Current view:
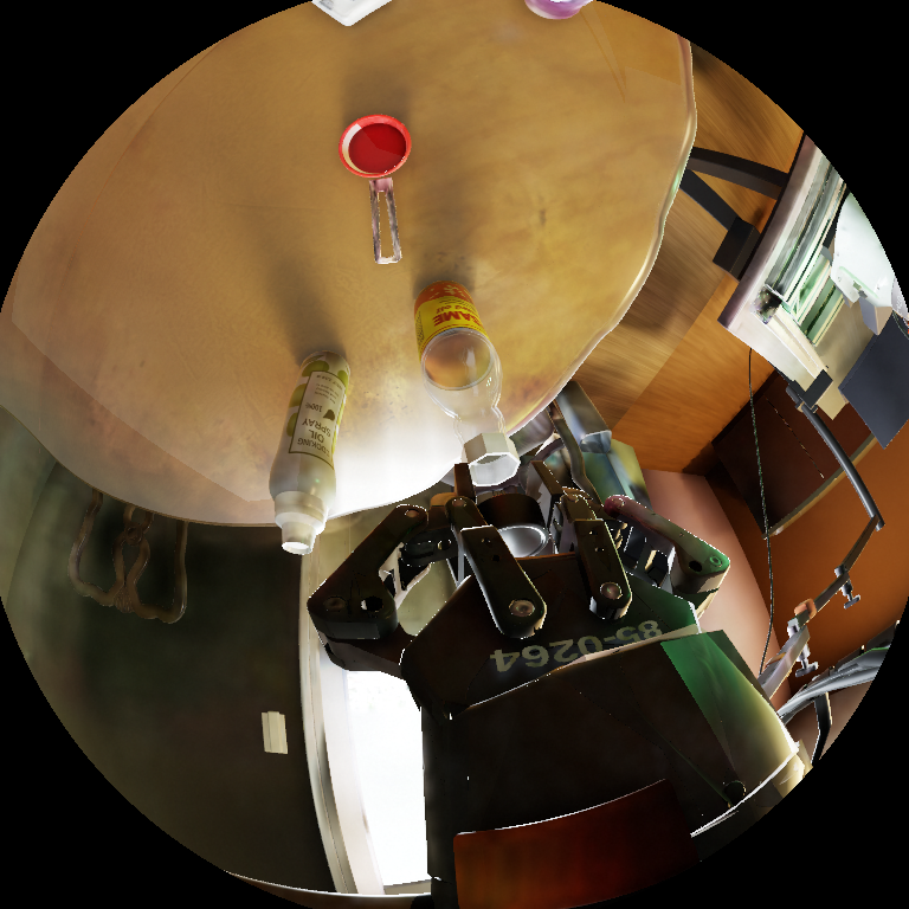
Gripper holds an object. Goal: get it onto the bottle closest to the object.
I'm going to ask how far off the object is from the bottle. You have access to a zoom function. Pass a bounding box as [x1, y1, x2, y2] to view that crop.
[400, 400, 570, 570]
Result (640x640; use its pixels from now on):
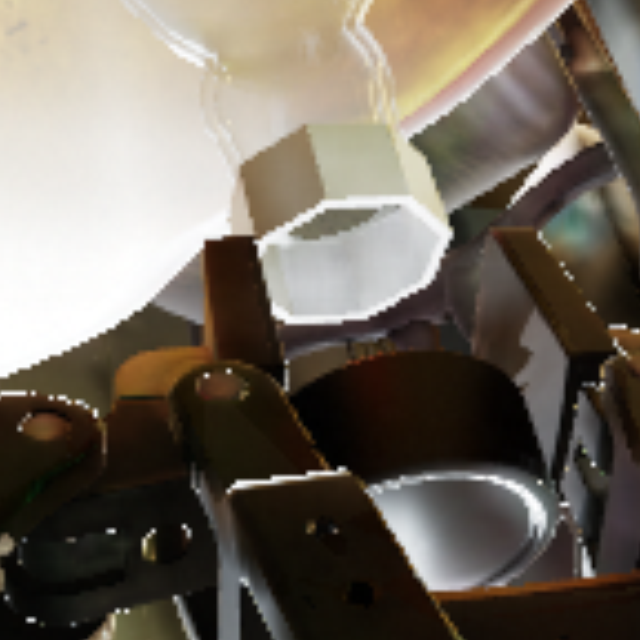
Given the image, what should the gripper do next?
Tilt the object's tail end 2° right and 9° to the far side, pivoting on its leading end. Then slide it straight on.
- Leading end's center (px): (391, 437)
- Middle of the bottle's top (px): (347, 263)
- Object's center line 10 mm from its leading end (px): (405, 502)
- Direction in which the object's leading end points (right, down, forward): [-0.08, -0.67, 0.74]
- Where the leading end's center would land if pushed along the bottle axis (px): (344, 260)
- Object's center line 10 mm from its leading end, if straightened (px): (410, 507)
